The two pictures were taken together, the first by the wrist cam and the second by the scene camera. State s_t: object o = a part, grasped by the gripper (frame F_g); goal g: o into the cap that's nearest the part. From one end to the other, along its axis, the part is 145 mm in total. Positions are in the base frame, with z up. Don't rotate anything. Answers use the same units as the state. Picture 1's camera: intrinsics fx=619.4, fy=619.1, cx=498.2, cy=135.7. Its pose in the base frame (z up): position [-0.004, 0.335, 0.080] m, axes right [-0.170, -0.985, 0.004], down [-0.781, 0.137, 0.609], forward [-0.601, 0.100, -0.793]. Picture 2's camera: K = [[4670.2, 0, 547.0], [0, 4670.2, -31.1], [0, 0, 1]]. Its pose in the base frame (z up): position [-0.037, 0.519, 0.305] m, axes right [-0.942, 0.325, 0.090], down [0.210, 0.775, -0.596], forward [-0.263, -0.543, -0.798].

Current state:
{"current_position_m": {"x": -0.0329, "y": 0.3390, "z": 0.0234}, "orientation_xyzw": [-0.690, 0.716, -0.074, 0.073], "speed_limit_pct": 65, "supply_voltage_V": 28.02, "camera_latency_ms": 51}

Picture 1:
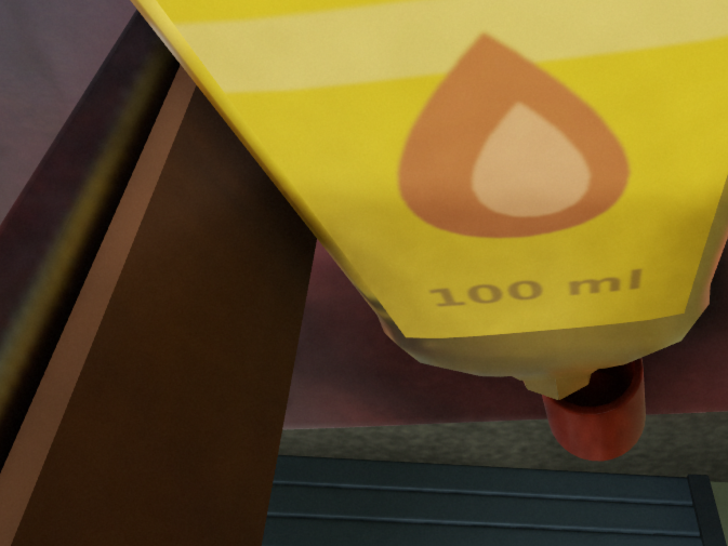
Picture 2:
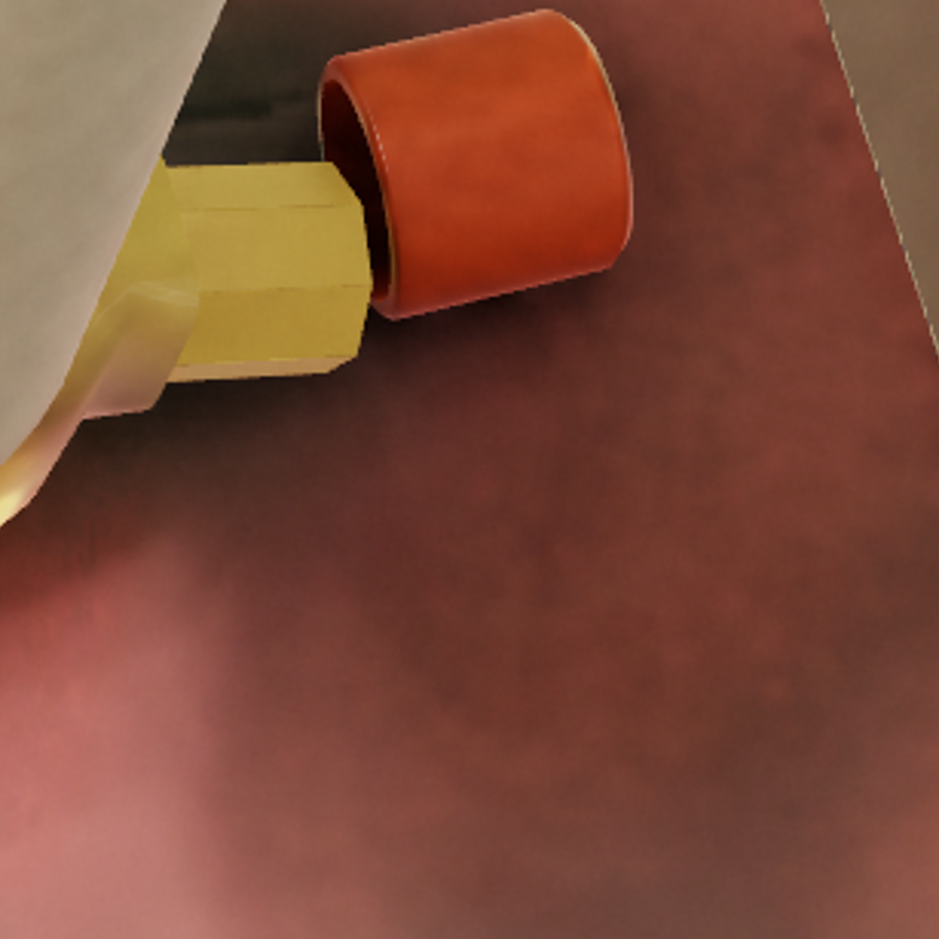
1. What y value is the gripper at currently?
0.3390 m
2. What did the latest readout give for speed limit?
65%
